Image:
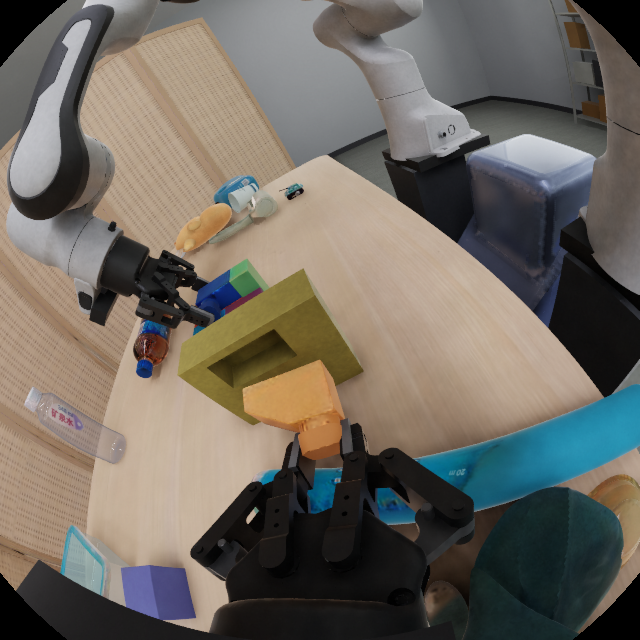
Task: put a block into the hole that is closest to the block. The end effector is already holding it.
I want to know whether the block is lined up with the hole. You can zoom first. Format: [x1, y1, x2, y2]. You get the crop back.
[180, 280, 450, 550]
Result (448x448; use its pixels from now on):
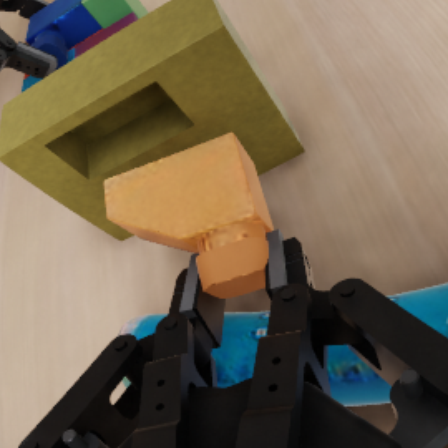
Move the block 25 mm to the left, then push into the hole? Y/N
No. Tilt the block's back end 8.0° nearer to the camera, pivoting on its leading end. Twist it 5.6° anticlockwise, as seen from its back end. Then make that move, and guide it straight in.
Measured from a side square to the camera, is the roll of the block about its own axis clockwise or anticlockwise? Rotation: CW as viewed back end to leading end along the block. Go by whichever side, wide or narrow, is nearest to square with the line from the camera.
Anticlockwise
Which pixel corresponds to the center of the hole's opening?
(119, 135)
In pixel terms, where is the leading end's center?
(180, 171)
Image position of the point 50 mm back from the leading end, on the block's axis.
(202, 278)
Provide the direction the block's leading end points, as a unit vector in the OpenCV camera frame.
[-0.23, -0.72, 0.65]
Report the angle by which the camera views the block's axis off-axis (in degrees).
60.3°
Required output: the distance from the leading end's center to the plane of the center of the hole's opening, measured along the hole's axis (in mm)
27 mm
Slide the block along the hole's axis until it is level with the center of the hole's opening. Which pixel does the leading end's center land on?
(170, 128)
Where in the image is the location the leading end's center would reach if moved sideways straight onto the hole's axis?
(124, 179)
